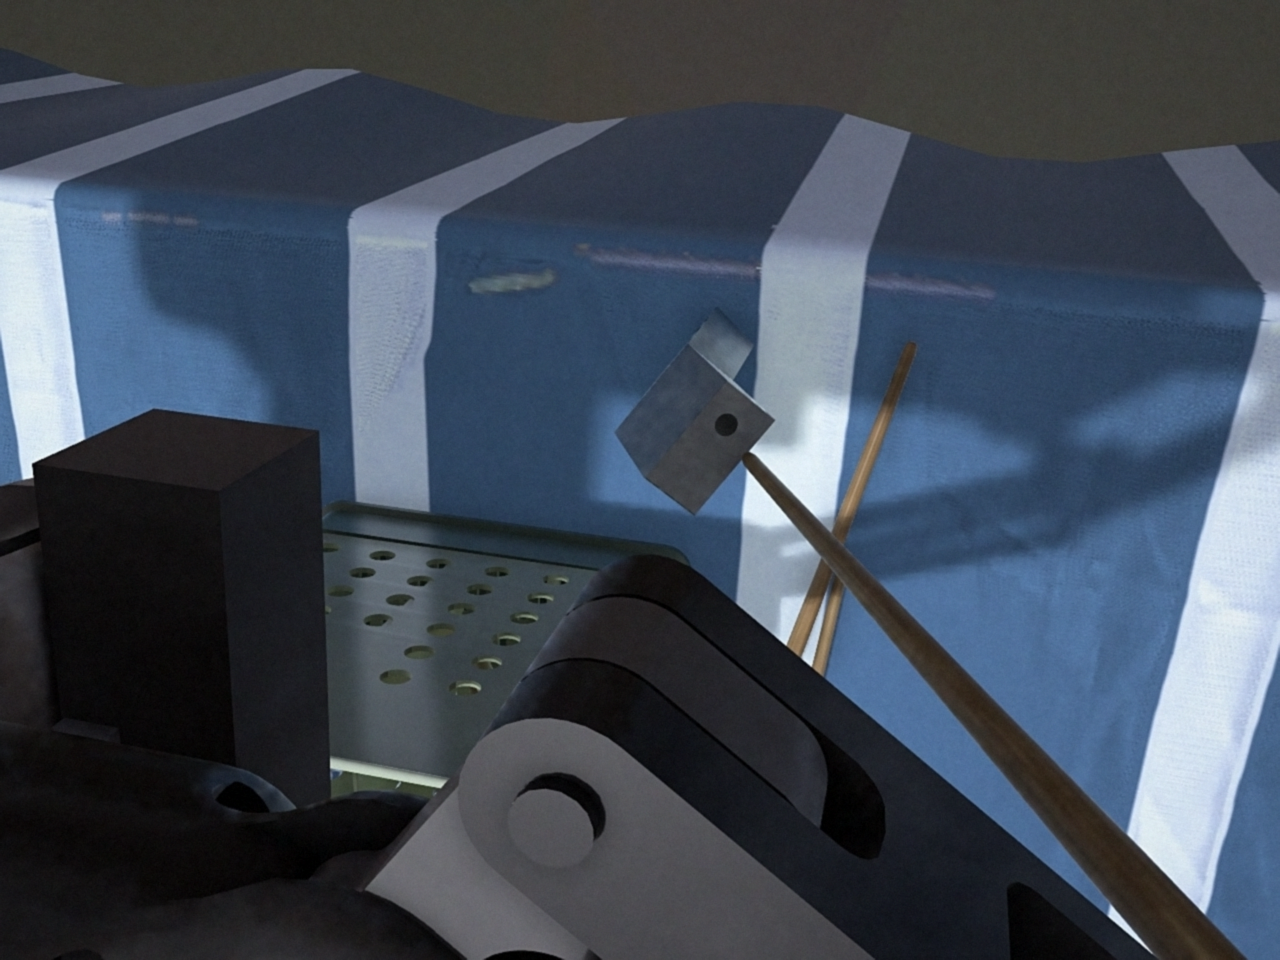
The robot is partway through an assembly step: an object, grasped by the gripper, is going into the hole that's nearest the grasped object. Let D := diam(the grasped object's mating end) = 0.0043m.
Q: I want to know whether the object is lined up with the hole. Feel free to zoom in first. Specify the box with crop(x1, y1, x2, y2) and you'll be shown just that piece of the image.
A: crop(690, 390, 830, 530)
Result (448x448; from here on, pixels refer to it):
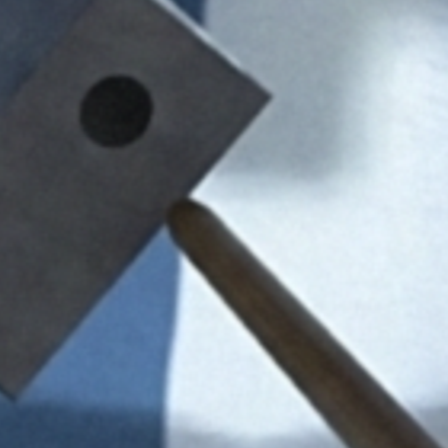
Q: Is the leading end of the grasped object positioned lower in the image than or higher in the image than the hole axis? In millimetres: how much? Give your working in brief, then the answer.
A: Leading end at (181, 213), hole at (116, 111)
Gap along the axis ≈ 1.5 mm
Pushed straight in, it lands at (175, 207)
Its miss has a component of 100.3 px toward the bottom of the picture
Scale that way ≈ 12.27 px/mm
Offset = 100.3 / 12.27 = 8.2 mm
So: Lower, 8.2 mm
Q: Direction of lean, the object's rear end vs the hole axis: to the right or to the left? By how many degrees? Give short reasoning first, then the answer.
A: Leading end at (181, 213)
30 mm back along its center line: (306, 352)
If it were straight, that would be at (307, 350)
The difference has a component of 0.6 px to the left
At about 13.51 px/mm, that's 0.6 / 13.51 = 0.0 mm
Its rear end leans asin(0.0 / 30) = 0° that way
So: 0°
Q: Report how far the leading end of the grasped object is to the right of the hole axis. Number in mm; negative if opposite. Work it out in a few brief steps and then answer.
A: Leading end at (181, 213), hole at (116, 111)
Gap along the axis ≈ 1.5 mm
Pushed straight in, it lands at (175, 207)
Its miss has a component of 62.4 px to the right
Scale that way ≈ 12.43 px/mm
Offset = 62.4 / 12.43 = 5.0 mm
So: 5.0
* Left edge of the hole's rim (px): (79, 114)
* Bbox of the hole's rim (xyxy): [79, 74, 153, 148]
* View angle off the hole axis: 24°
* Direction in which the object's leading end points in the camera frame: [-0.22, -0.34, 0.91]
